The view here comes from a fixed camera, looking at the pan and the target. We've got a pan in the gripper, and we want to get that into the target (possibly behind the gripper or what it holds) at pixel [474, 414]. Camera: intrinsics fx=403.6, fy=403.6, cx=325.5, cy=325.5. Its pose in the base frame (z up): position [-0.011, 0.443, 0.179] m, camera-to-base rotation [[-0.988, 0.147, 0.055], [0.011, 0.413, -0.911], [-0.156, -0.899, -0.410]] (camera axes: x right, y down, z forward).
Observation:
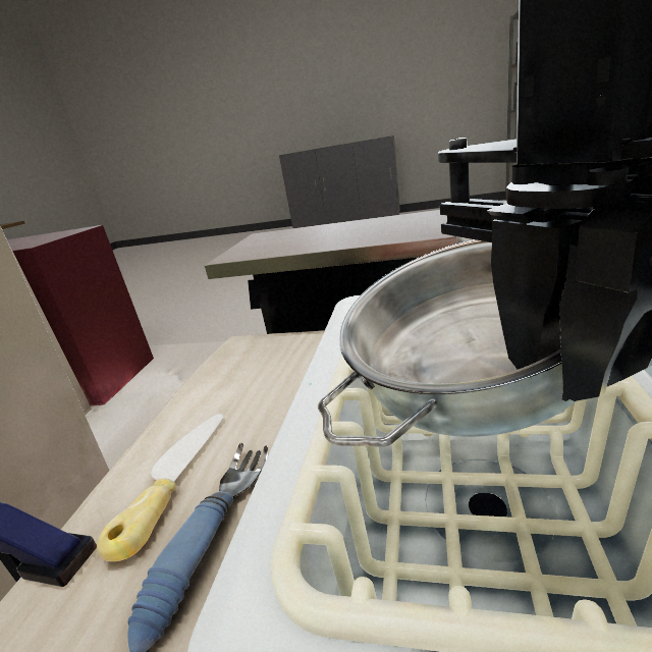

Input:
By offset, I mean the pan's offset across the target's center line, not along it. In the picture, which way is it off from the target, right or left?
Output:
right

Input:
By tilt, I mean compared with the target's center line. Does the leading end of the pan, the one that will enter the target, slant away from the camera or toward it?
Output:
away

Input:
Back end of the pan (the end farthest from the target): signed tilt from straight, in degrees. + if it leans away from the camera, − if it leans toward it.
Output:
-10.1°

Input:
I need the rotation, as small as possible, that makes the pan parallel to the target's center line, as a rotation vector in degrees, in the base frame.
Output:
[6, -14, 0]

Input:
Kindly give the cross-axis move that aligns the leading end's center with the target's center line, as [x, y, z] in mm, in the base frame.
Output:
[5.7, 14.2, 0.0]

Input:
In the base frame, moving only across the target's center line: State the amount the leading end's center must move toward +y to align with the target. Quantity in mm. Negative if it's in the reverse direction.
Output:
14.2

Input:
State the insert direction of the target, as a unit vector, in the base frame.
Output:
[0.00, 0.00, -1.00]

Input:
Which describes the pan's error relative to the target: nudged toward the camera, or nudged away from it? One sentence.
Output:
It's nudged away from the camera.

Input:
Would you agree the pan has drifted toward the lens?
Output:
No
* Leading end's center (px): (476, 356)
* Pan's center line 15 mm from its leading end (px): (468, 328)
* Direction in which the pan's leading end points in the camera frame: [0.38, 0.79, 0.48]
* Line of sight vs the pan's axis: 50.6°
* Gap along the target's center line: 18.0 mm
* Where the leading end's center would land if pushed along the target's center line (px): (476, 392)
